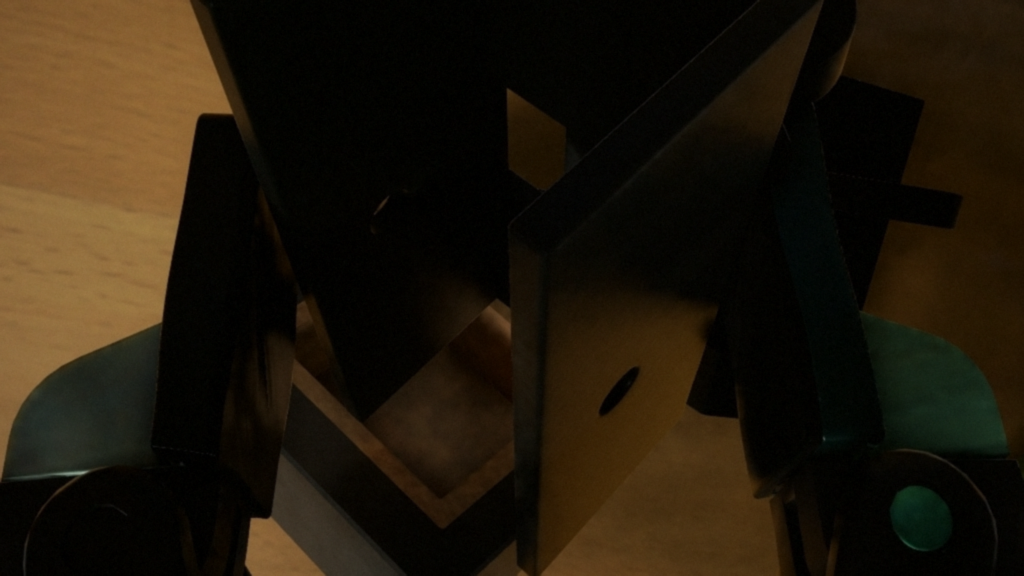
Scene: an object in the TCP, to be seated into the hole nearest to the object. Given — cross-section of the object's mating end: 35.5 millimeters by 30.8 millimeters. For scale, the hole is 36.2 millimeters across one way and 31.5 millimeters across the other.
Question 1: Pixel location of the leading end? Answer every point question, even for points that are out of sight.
[513, 414]

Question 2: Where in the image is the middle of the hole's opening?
[431, 362]

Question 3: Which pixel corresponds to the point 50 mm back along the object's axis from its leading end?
[505, 201]

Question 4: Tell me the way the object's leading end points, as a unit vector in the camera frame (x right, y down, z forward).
[0.02, 0.52, 0.85]

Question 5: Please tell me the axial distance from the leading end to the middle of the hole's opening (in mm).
10.1 mm

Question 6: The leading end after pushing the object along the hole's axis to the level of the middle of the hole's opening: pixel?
[499, 452]

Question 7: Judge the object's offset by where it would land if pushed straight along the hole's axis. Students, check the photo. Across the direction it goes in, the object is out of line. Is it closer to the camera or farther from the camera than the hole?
Closer

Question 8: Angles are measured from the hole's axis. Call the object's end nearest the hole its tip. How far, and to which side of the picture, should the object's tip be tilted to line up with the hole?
10° to the left

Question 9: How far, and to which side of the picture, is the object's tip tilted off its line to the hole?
10° to the right

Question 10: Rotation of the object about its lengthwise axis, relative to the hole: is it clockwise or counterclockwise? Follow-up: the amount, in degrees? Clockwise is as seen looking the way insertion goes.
Counterclockwise, 1 deg

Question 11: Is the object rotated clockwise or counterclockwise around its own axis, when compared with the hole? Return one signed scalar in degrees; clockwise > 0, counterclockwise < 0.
-1

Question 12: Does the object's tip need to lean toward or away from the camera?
It needs to lean toward the camera.

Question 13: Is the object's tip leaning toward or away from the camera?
It's leaning away from the camera.
